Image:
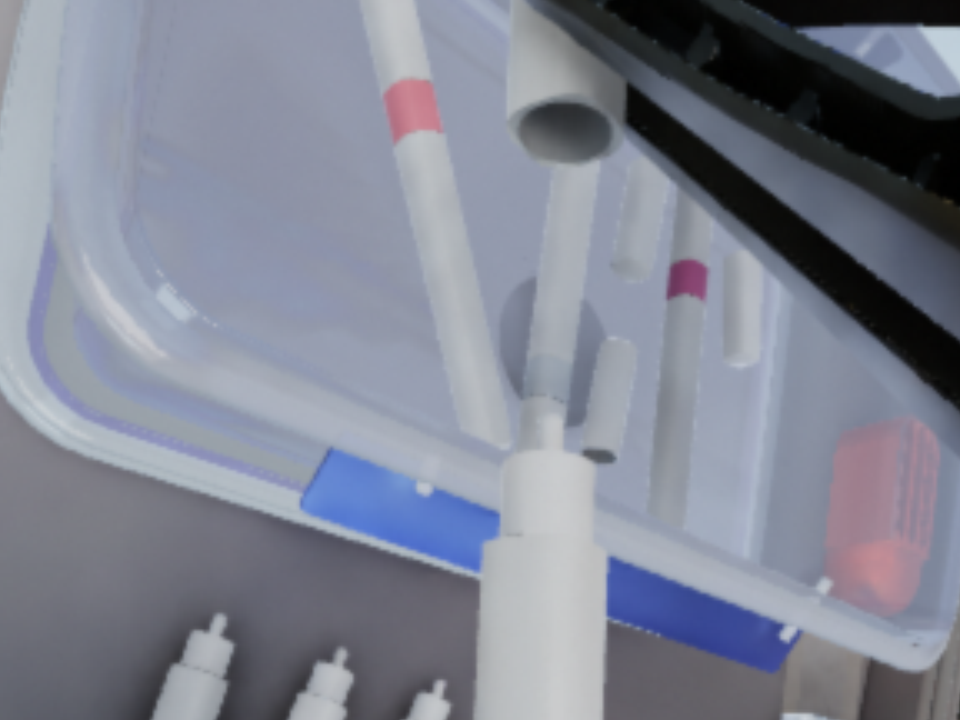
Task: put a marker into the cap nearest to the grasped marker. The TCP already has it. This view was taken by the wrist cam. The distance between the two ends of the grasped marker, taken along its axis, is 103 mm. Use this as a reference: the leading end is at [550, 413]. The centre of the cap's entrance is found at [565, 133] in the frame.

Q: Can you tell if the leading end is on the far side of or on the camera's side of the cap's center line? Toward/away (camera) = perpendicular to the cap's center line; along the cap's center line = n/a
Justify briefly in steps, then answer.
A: Leading end at [550, 413], cap at [565, 133]
Gap along the axis ≈ 33.7 mm
Pushed straight in, it lands at [561, 112]
Its miss has a component of 21.1 px towards the camera
Scale that way ≈ 5.66 px/mm
Offset = 21.1 / 5.66 = 3.7 mm
=> camera's side
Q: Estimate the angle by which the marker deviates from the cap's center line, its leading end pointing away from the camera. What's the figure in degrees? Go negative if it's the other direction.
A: 6
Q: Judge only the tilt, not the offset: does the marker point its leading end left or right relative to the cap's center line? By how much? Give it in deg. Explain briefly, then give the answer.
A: Leading end at [550, 413]
30 mm back along its center line: [540, 680]
If it were straight, that would be at [541, 682]
The difference has a component of 1.0 px left
At about 9.14 px/mm, that's 1.0 / 9.14 = 0.1 mm
Its tail end leans asin(0.1 / 30) = 0° that way
=> 0 deg
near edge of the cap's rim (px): [566, 101]
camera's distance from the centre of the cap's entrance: 12.1 cm
